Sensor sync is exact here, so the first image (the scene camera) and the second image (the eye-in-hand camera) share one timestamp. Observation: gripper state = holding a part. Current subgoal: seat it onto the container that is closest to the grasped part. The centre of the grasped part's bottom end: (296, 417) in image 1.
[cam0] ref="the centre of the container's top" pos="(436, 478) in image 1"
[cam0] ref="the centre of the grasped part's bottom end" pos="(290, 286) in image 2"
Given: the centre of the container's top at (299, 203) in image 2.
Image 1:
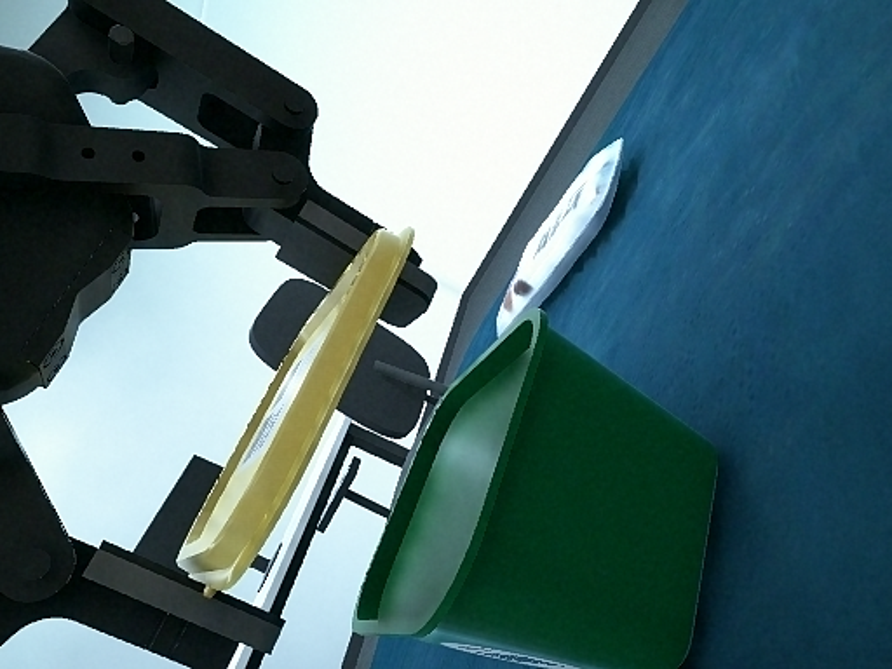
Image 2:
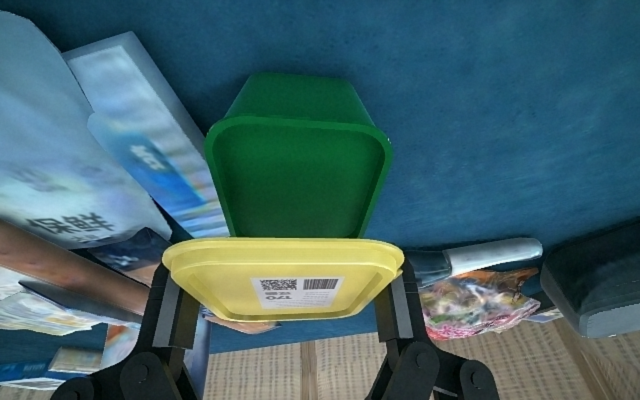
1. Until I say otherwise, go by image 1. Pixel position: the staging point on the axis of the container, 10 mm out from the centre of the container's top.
(398, 461)
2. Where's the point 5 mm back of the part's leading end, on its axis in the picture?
(275, 407)
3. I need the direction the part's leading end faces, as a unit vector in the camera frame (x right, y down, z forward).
[0.84, 0.49, 0.23]
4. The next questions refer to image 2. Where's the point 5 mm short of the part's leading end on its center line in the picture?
(290, 298)
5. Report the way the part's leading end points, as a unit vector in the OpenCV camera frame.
[-0.04, -0.85, 0.52]
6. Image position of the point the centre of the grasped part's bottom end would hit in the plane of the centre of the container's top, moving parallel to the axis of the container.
(292, 215)
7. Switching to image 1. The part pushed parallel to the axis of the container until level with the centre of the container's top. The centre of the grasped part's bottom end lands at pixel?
(442, 484)
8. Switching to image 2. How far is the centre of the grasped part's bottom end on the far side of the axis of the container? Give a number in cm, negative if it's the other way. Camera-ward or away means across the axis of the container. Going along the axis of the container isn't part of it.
1.0
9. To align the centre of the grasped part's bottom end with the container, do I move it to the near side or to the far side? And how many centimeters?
1.0 cm to the near side
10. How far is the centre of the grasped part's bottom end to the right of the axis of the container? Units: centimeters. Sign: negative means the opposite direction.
-0.3
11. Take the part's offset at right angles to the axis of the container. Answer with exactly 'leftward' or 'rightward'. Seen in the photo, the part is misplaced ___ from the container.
leftward
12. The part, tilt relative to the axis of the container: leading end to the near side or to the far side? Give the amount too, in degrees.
8° to the near side
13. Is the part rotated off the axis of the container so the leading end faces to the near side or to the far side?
near side
